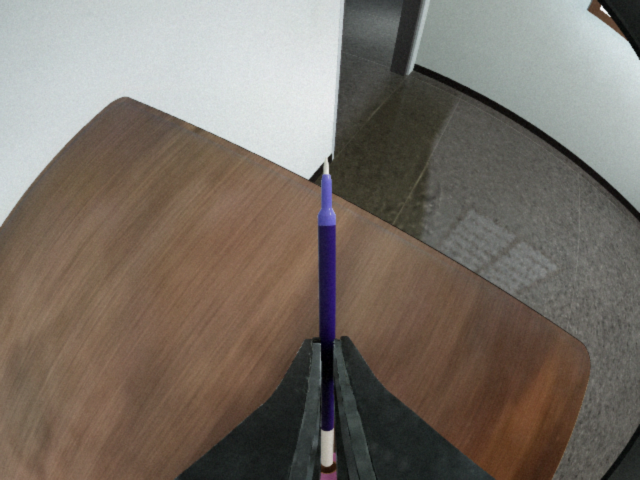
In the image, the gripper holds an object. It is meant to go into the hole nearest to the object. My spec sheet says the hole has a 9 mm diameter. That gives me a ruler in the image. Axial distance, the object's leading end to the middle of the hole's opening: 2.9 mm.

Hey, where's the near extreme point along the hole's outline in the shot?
x=326, y=473
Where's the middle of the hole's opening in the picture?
x=326, y=466
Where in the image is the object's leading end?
x=326, y=462
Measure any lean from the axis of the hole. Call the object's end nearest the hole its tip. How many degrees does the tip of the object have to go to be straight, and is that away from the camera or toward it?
8.4°, toward the camera
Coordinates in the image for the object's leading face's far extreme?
x=326, y=457
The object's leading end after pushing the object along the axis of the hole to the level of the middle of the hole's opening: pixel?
x=326, y=466
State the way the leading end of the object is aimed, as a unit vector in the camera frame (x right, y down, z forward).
[0.01, 0.99, 0.17]
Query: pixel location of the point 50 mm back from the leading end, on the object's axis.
x=327, y=383
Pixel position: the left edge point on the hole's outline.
x=317, y=466
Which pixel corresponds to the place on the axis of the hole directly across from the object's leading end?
x=326, y=462
